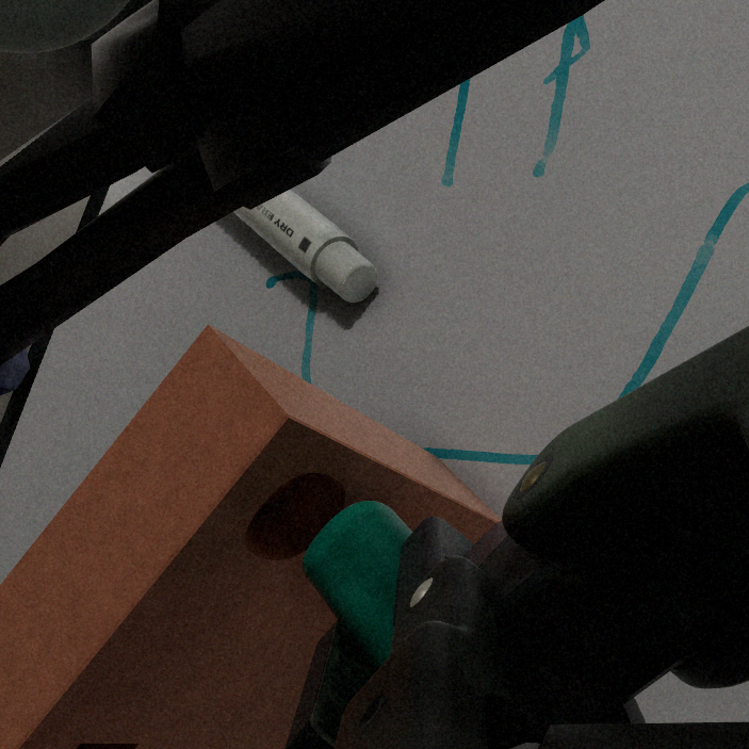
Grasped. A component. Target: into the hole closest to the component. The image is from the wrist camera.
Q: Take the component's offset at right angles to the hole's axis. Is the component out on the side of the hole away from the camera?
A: Yes
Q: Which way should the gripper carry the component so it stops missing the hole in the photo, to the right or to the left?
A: It should carry it to the left.
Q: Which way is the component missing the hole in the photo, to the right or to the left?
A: It's missing it to the right.
